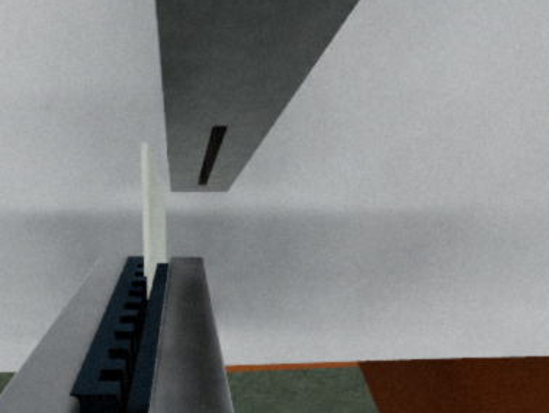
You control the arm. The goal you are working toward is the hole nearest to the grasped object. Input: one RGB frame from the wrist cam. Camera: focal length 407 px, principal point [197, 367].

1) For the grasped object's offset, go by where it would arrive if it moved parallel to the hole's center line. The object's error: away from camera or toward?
Away from the camera.

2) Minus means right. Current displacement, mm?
9.6 mm

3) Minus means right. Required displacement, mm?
-9.6 mm

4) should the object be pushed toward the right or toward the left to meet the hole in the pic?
toward the right
